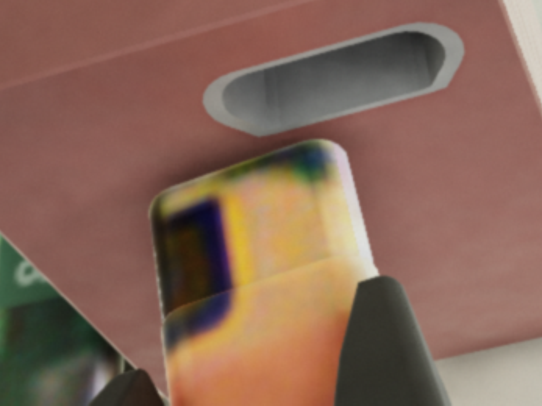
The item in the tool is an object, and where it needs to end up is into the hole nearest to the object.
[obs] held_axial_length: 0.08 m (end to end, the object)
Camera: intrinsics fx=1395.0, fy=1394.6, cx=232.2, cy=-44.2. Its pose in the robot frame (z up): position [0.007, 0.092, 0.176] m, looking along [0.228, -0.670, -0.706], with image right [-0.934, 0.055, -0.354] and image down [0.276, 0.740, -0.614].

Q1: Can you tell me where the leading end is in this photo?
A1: (248, 182)

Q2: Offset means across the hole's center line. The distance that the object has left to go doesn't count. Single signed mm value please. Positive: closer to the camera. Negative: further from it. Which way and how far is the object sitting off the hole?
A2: -12.4

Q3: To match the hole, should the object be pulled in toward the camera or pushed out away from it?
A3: Pulled in

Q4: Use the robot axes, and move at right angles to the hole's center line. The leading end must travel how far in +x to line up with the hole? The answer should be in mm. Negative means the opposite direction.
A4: -12.9

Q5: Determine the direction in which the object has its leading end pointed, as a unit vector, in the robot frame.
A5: [0.09, -1.00, 0.01]

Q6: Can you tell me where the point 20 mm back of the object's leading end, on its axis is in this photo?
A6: (280, 353)

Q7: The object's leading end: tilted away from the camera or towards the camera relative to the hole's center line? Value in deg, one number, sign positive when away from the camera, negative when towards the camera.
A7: 1

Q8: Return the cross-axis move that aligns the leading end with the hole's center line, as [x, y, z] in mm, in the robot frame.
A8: [-12.9, 0.0, 9.2]

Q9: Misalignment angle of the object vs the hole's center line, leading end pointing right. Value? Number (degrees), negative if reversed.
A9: -5

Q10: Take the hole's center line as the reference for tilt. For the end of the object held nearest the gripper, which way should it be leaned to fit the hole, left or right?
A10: left

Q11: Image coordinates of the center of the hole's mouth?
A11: (334, 82)

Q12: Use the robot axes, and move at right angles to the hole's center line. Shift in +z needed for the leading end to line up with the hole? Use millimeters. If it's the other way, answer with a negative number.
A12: 9.2

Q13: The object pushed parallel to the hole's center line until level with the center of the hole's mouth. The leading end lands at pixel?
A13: (246, 159)

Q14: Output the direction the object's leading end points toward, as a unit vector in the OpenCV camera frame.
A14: [-0.15, -0.72, 0.68]
